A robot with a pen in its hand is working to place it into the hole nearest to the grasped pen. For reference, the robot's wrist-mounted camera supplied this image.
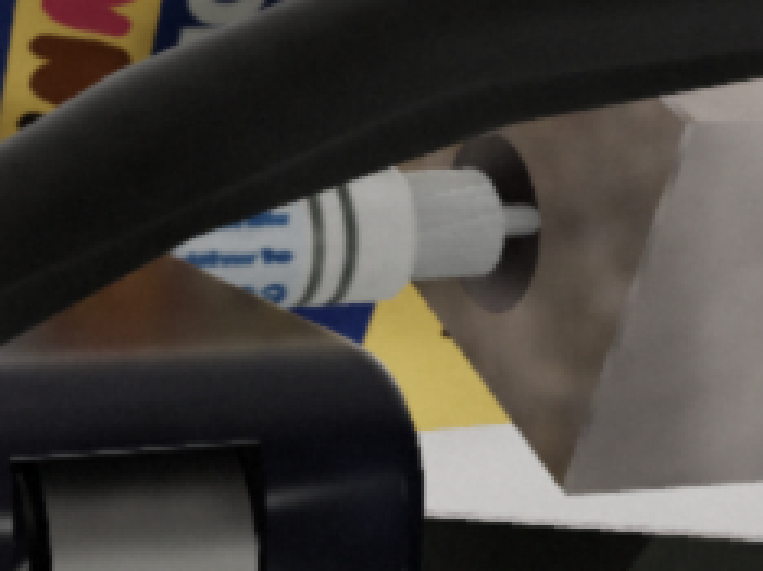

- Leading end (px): [538, 218]
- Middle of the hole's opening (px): [489, 221]
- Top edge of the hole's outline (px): [484, 131]
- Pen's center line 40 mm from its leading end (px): [205, 236]
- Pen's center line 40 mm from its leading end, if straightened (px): [203, 226]
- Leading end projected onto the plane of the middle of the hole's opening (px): [551, 218]
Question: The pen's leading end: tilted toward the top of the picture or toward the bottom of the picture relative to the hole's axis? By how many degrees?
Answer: Up, 1.5°
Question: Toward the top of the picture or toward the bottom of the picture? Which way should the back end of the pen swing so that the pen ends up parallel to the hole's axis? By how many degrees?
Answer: Up, 1.5°
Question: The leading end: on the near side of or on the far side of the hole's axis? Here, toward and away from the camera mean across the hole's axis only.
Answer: Near side
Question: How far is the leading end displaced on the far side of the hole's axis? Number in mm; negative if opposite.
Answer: -13.1
